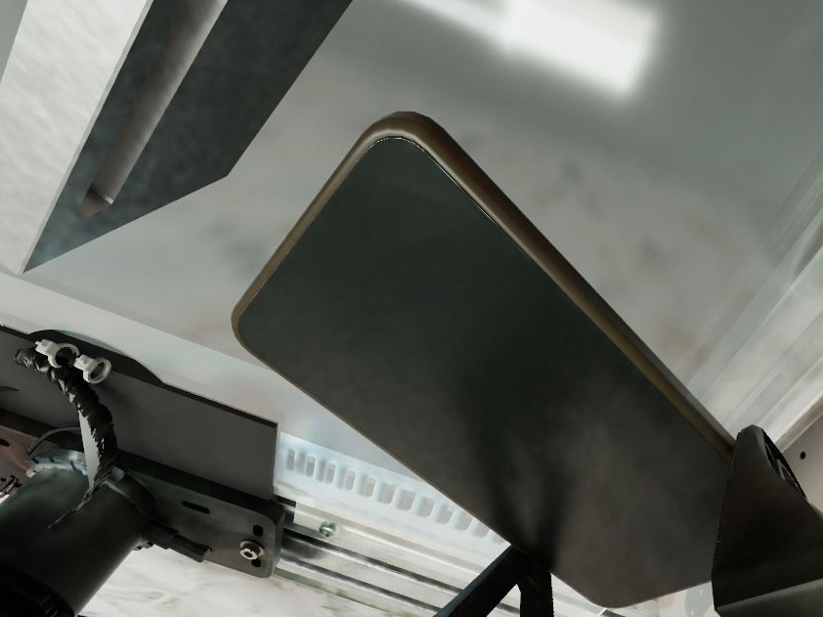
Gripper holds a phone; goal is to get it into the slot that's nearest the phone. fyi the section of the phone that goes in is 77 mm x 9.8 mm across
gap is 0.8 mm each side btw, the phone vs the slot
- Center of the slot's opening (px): (162, 84)
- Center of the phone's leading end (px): (295, 225)
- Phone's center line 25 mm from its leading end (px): (383, 301)
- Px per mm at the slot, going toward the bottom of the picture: 5.3
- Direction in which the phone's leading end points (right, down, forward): [-0.70, -0.62, -0.34]
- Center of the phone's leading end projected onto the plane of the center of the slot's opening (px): (165, 99)
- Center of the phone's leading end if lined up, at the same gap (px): (299, 217)

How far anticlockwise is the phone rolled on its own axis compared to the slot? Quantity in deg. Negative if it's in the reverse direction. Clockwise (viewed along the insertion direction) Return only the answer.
1

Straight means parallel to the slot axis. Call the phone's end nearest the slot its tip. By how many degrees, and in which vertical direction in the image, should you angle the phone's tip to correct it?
3° up

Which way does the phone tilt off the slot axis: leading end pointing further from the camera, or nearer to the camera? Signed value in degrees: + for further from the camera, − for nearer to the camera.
1

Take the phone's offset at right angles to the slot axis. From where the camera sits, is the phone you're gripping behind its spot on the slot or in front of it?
Behind

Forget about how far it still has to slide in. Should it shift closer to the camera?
Yes
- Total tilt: 3°
